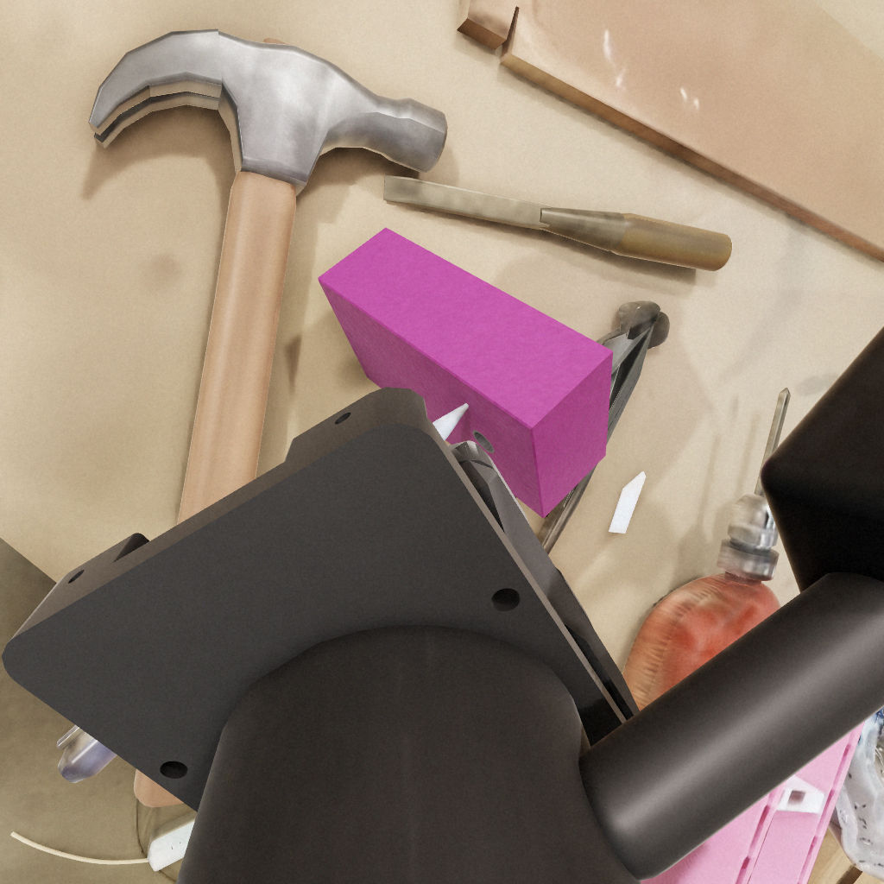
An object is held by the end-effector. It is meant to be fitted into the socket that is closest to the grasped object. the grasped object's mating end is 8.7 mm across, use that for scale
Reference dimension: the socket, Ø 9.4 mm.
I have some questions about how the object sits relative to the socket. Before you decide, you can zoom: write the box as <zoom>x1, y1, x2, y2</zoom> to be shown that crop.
<zoom>380, 340, 530, 490</zoom>
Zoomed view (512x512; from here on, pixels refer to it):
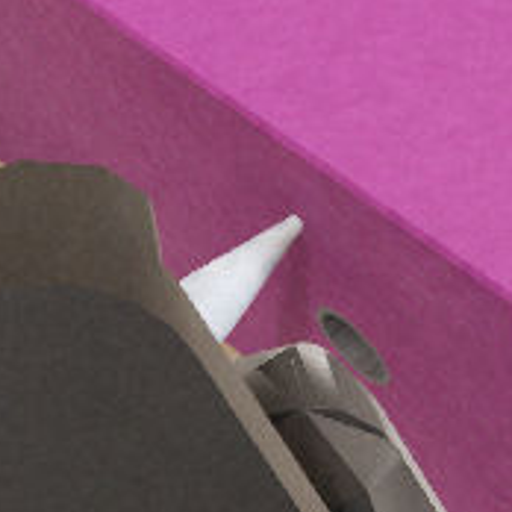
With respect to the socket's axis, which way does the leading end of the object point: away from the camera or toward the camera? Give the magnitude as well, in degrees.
away, 7°
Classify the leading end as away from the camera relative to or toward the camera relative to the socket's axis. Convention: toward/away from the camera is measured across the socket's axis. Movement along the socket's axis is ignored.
toward
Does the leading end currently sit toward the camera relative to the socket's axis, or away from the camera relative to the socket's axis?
toward
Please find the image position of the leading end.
[297, 221]
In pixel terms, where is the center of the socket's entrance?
[352, 346]
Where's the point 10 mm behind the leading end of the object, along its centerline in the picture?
[230, 283]
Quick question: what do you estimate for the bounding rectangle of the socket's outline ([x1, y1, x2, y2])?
[322, 313, 383, 378]
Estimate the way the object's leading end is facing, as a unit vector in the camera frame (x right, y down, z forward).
[0.68, -0.64, 0.36]
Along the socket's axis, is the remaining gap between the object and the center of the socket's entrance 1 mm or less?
yes
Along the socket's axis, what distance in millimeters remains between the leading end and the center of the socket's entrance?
0 mm
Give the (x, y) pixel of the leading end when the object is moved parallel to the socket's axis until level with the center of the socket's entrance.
[300, 219]
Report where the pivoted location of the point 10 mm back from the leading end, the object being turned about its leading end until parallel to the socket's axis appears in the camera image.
[226, 285]
